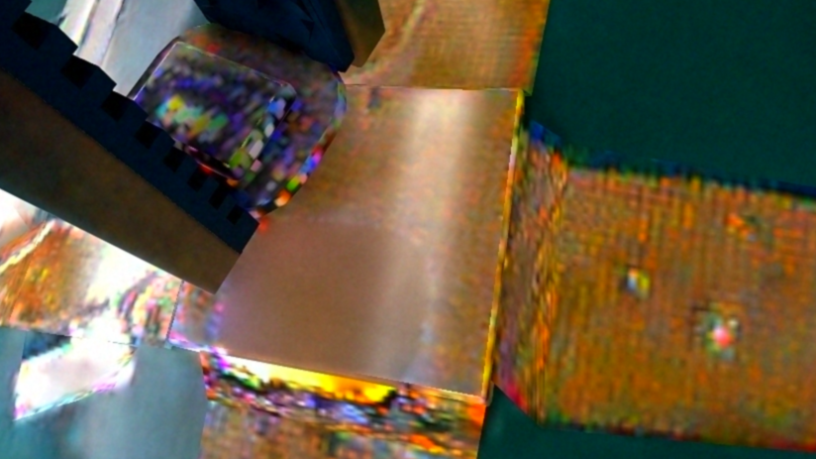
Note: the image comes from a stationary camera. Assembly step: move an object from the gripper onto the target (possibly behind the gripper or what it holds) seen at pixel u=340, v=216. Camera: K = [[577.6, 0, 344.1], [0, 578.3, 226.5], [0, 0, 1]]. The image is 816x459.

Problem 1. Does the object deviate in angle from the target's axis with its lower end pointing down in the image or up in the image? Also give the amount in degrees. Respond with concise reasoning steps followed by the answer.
Lower end at (225, 115)
10 mm back along its center line: (182, 63)
If it were straight, that would be at (182, 68)
The difference has a component of 4.9 px up in the image
At about 8.17 px/mm, that's 4.9 / 8.17 = 0.6 mm
Its tail end leans asin(0.6 / 10) = 3° that way, so its lower end points down in the image
Answer: 3° down
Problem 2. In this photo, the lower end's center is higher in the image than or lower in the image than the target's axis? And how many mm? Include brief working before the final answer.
Lower end at (225, 115), target at (340, 216)
Gap along the axis ≈ 21.9 mm
Pushed straight on, it lands at (291, 185)
Its miss has a component of 36.2 px up in the image
Scale that way ≈ 6.15 px/mm
Offset = 36.2 / 6.15 = 5.9 mm
Answer: 5.9 mm higher
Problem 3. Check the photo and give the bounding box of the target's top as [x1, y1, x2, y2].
[159, 78, 528, 409]
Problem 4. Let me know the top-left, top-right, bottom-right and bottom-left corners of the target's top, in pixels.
(233, 78), (528, 83), (490, 409), (159, 345)
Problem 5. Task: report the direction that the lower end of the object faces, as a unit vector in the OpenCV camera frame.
[0.27, 0.38, 0.89]
